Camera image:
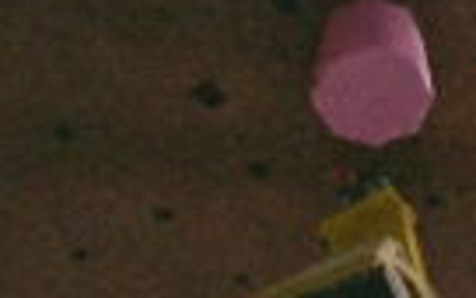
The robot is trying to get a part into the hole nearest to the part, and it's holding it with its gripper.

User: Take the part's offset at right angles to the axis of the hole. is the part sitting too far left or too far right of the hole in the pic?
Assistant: too far right
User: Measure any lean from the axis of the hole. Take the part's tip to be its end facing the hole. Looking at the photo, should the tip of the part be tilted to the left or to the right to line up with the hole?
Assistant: To the right.
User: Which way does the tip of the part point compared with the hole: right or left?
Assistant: Left
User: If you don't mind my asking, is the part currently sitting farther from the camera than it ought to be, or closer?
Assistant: closer
